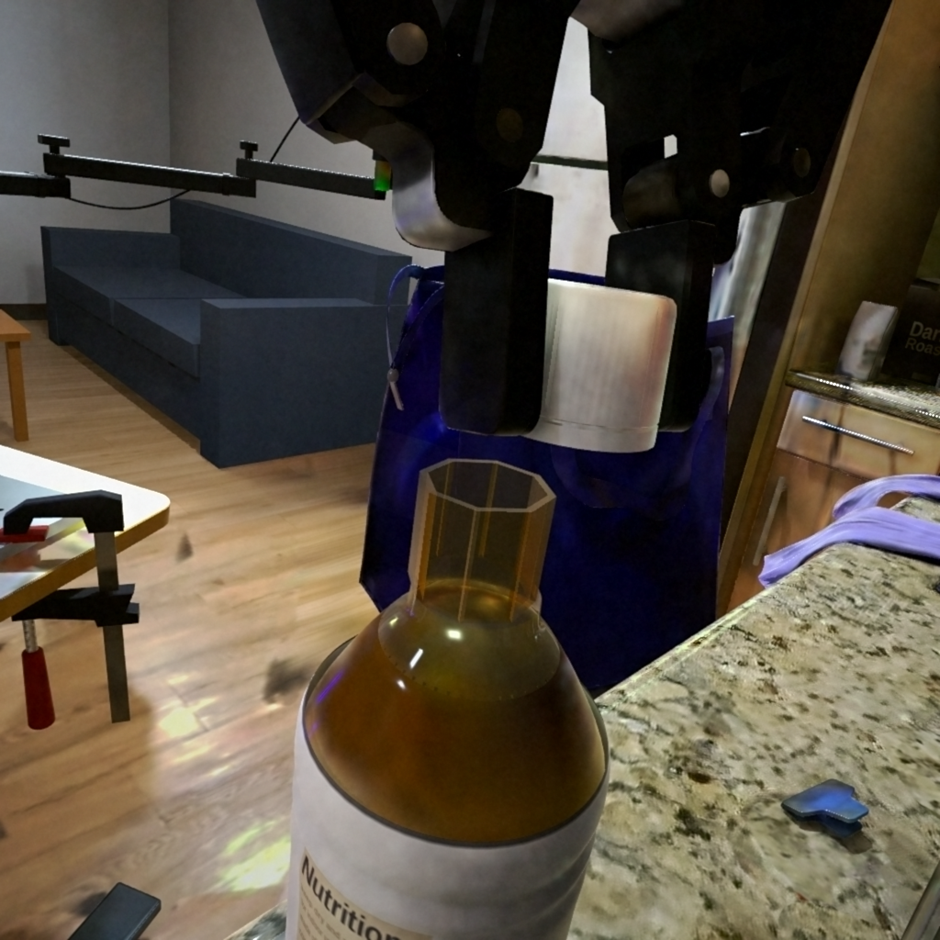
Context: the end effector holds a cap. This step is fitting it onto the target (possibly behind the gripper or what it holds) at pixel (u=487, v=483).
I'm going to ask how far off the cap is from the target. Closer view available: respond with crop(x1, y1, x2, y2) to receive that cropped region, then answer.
crop(300, 170, 780, 650)
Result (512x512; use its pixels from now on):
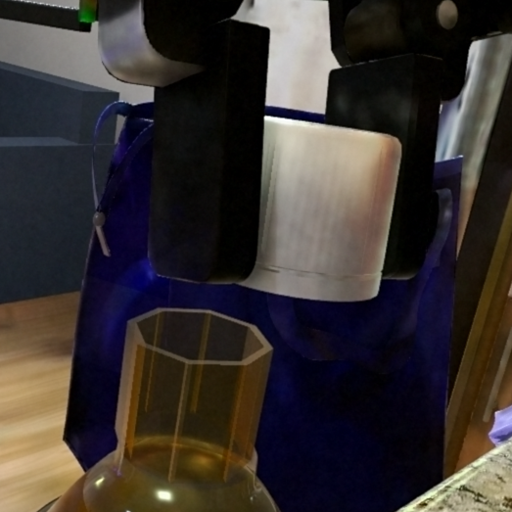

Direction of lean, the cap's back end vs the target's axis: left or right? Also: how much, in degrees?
Left, 1°

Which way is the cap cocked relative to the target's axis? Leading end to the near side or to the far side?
Near side

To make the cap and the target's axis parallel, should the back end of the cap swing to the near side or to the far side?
Near side

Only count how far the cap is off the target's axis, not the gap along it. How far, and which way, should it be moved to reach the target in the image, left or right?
12.9 mm left

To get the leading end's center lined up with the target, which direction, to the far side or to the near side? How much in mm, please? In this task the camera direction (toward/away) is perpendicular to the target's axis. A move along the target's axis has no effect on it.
Near side, 3.7 mm

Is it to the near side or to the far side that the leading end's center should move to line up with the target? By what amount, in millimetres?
Near side, 3.7 mm

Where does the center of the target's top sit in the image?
(199, 334)

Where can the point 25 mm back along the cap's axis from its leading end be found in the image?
(314, 124)

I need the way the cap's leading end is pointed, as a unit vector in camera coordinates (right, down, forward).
[-0.14, 0.95, 0.28]

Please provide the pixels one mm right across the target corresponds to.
5.8

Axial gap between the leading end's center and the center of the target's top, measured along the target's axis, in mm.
11.9 mm

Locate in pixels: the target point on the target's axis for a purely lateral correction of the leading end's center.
(209, 268)

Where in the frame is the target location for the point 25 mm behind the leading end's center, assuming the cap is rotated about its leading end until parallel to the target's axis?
(316, 125)

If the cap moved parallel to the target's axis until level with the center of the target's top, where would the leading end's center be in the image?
(274, 339)
